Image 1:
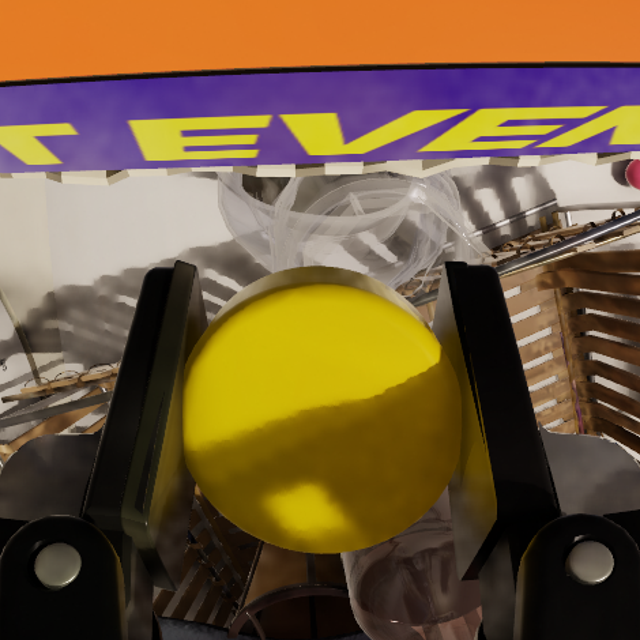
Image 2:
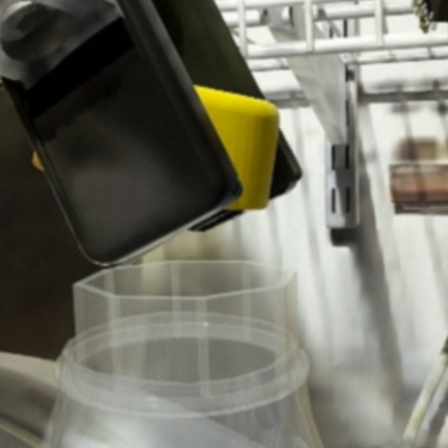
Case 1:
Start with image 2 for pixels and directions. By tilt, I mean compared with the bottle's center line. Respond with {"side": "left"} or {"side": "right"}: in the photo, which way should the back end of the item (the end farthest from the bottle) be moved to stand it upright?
{"side": "left"}
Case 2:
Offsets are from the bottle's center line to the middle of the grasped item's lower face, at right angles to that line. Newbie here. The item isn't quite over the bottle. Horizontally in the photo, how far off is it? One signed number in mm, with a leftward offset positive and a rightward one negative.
+5 mm
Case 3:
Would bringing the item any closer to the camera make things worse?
No
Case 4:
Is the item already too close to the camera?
No
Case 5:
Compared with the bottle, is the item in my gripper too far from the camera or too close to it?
It's too far from the camera.
